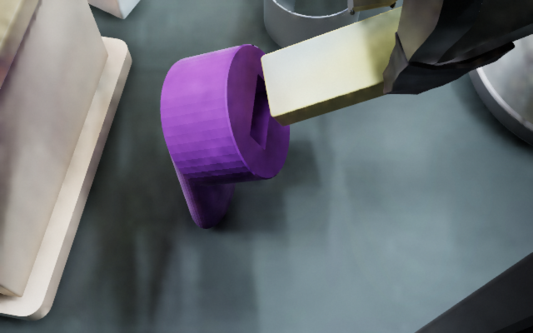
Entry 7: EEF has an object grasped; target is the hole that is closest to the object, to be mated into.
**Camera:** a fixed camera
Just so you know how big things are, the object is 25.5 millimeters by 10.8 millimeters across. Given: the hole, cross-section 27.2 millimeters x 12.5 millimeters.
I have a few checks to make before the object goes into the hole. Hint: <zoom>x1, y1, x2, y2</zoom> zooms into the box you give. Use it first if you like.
<zoom>170, 0, 440, 270</zoom>
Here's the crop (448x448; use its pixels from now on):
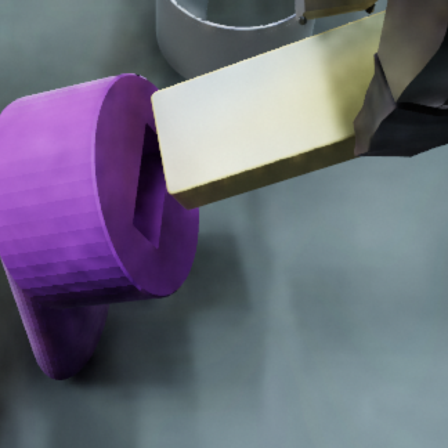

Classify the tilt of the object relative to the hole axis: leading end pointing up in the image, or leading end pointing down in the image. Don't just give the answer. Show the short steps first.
Leading end at (167, 152)
30 mm back along its center line: (296, 109)
If it were straight, that would be at (295, 129)
The difference has a component of 19.3 px up in the image
At about 4.78 px/mm, that's 19.3 / 4.78 = 4.0 mm
Its back end leans asin(4.0 / 30) = 8° that way, so its leading end points down in the image
Answer: Down

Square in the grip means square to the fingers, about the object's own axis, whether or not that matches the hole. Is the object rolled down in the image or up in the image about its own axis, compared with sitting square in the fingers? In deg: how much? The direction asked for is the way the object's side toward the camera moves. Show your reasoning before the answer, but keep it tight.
Across its leading end, its midline runs from (158, 103) to (176, 204)
Square in the fingers, that would run from (160, 106) to (174, 202)
So it's rolled about 5° down in the image
Answer: 5° down

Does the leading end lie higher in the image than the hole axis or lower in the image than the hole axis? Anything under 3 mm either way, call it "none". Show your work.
Leading end at (167, 152), hole at (152, 185)
Gap along the axis ≈ 7.0 mm
Pushed straight in, it lands at (139, 157)
Its miss has a component of 29.4 px up in the image
Scale that way ≈ 4.4 px/mm
Offset = 29.4 / 4.4 = 6.7 mm
Answer: Higher

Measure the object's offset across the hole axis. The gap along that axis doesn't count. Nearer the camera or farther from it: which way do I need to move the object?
Farther from it.

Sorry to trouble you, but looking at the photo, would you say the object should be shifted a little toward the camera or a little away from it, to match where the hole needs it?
away

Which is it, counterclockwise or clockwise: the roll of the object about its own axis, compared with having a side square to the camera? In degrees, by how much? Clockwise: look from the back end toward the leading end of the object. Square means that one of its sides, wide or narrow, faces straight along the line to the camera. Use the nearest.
29° clockwise

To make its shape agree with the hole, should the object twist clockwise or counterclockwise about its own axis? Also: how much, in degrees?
10° clockwise

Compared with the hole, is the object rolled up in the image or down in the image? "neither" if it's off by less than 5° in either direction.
Down

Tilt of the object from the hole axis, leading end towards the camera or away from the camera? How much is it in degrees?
10° towards

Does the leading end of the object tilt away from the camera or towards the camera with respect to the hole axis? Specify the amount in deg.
10° towards
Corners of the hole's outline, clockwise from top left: (146, 121), (169, 150), (158, 249), (132, 224)
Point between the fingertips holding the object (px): (345, 86)
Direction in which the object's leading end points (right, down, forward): [-0.92, 0.27, 0.30]
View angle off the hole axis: 64°
